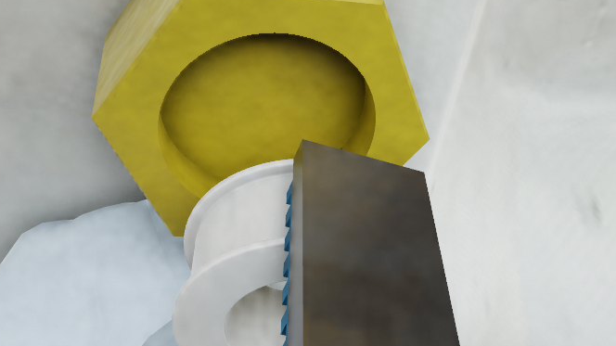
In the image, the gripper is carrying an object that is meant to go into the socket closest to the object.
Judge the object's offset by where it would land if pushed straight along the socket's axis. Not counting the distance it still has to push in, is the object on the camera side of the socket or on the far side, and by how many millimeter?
On the far side, 6.4 mm.

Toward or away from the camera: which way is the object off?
Away from the camera

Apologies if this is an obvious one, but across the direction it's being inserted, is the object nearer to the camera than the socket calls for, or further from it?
further

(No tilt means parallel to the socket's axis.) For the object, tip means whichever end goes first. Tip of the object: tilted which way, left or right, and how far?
8° to the right

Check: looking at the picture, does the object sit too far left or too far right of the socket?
Too far right

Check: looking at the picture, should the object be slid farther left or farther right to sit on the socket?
Farther left

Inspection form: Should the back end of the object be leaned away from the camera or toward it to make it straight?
The back end should be leaned 4° toward the camera.

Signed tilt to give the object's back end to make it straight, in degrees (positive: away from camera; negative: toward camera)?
-4°

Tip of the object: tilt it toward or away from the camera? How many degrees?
Away, 4°
